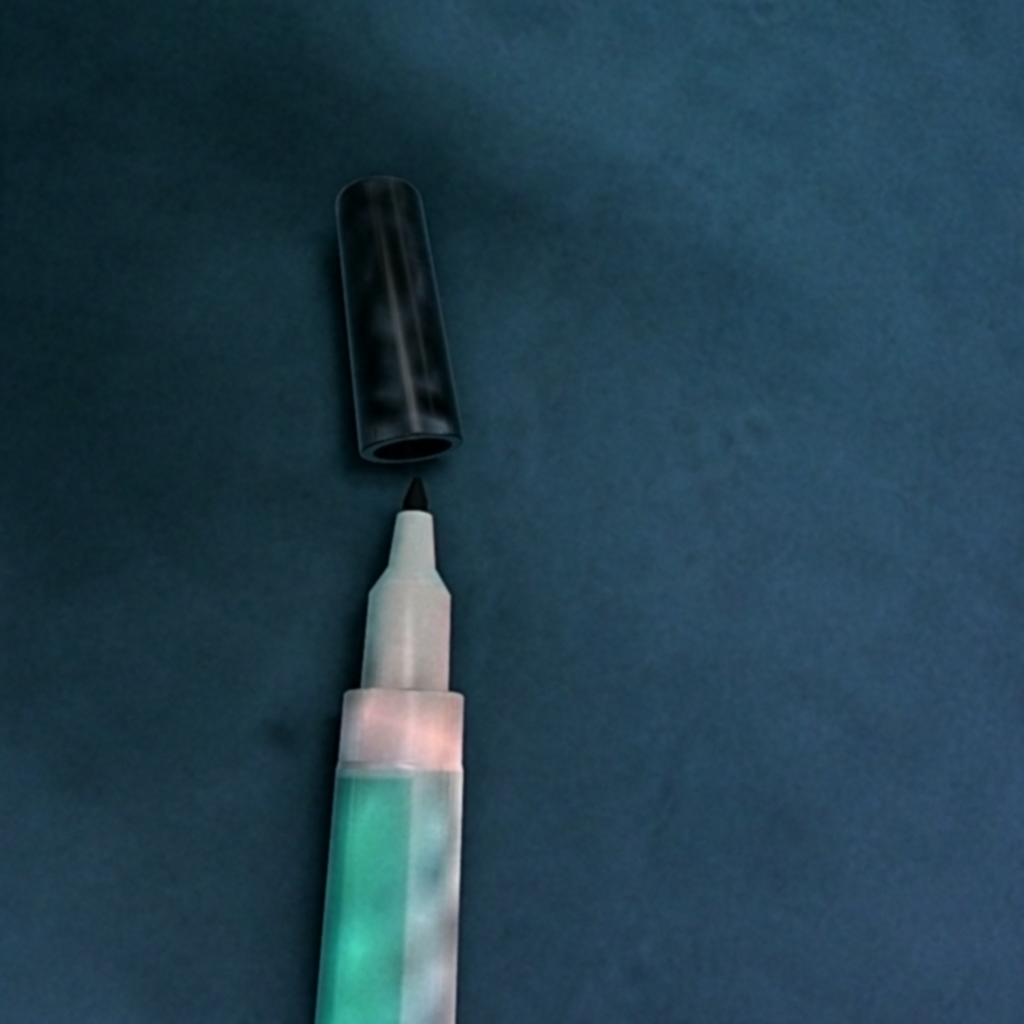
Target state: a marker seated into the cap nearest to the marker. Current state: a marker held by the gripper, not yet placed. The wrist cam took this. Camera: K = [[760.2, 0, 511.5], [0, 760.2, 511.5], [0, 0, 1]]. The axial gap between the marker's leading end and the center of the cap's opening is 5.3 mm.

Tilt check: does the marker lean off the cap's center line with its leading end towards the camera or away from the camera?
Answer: away
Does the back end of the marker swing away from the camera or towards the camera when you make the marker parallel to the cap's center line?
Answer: away
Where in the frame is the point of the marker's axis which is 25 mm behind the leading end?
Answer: (407, 643)
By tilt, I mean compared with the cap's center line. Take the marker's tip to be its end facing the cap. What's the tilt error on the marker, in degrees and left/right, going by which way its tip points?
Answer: 10° right
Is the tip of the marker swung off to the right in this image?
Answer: Yes.
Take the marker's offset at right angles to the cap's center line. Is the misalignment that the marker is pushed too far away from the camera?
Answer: No
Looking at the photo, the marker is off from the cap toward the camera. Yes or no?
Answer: Yes
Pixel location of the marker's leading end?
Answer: (416, 479)
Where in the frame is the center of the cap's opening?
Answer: (412, 449)
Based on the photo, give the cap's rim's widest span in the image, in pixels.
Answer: 80
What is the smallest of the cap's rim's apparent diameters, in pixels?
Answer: 20
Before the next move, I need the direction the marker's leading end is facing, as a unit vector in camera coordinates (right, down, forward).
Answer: [0.01, -0.94, 0.33]
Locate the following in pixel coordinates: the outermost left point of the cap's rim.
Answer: (372, 454)
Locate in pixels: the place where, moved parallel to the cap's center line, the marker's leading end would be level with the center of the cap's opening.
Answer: (412, 445)
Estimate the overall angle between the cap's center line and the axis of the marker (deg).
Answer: 14
